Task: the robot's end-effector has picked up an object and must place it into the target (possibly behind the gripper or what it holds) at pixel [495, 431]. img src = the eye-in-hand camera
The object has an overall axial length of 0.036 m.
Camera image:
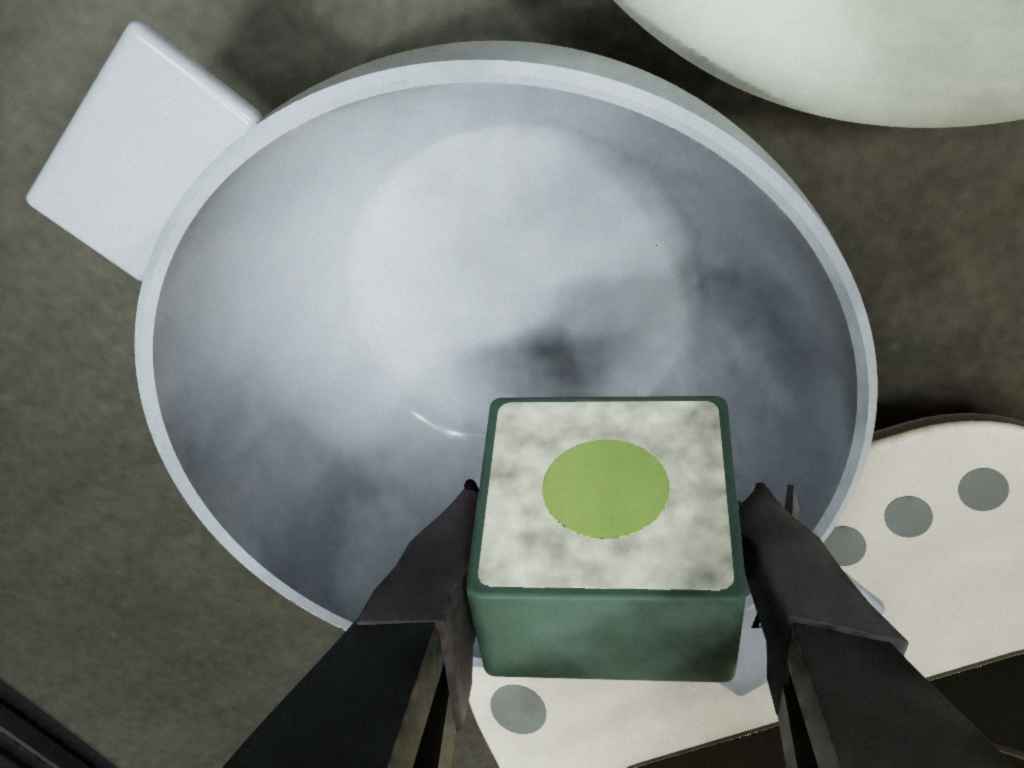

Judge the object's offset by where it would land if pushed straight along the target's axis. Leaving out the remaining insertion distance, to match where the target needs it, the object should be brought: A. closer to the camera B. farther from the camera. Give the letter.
B
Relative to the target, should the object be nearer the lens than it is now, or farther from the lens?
Farther
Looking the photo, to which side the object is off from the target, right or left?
Right
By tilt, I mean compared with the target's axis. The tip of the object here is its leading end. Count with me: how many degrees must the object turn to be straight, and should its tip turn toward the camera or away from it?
11 degrees, away from the camera.
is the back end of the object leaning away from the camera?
yes
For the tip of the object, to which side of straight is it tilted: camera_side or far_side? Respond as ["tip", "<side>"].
["tip", "camera_side"]
